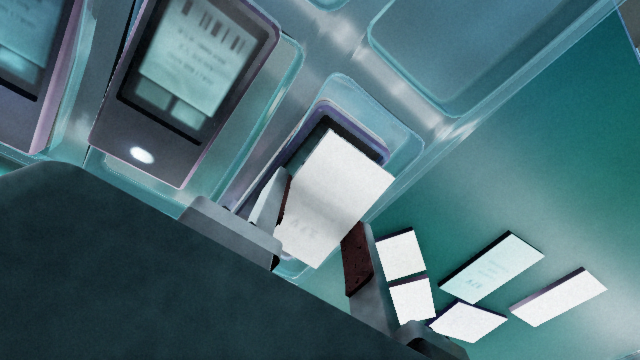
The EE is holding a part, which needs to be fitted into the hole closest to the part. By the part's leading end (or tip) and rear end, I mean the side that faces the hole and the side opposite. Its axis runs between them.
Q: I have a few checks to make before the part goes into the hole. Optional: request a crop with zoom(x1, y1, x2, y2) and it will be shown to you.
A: zoom(230, 80, 460, 310)
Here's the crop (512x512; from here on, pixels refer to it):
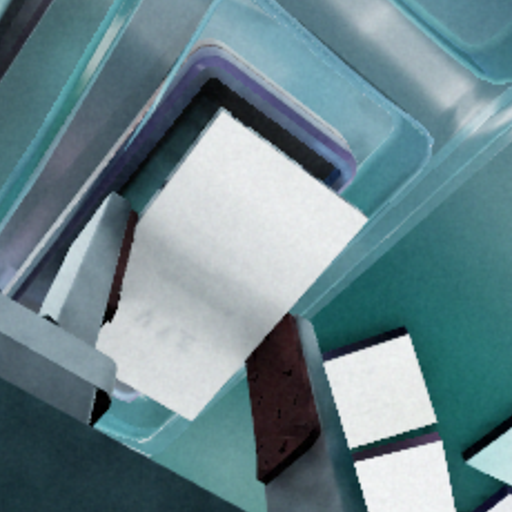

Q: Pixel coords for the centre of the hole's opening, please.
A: (194, 222)

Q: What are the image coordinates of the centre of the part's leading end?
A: (204, 272)

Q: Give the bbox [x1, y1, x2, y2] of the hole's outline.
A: [54, 72, 345, 337]

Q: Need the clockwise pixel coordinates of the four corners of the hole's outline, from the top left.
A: (211, 72), (345, 172), (182, 337), (54, 269)

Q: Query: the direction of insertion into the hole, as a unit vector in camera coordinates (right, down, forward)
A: [-0.06, -0.54, 0.84]

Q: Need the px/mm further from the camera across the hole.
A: 3.2

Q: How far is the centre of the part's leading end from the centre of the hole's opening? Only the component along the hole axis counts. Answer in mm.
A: 21.6 mm

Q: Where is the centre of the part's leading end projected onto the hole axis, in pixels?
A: (199, 272)

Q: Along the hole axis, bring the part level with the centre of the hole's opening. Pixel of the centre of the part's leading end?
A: (199, 222)

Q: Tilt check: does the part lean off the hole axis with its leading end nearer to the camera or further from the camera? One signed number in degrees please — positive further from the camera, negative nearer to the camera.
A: 11

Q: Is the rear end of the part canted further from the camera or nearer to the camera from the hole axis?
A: nearer

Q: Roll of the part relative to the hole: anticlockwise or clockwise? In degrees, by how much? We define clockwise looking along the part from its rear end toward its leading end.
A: 0°

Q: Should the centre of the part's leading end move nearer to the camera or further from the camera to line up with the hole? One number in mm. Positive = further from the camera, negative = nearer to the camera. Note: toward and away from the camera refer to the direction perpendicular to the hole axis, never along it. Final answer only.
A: -0.2

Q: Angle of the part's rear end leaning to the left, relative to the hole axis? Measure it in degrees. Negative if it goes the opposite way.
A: -1
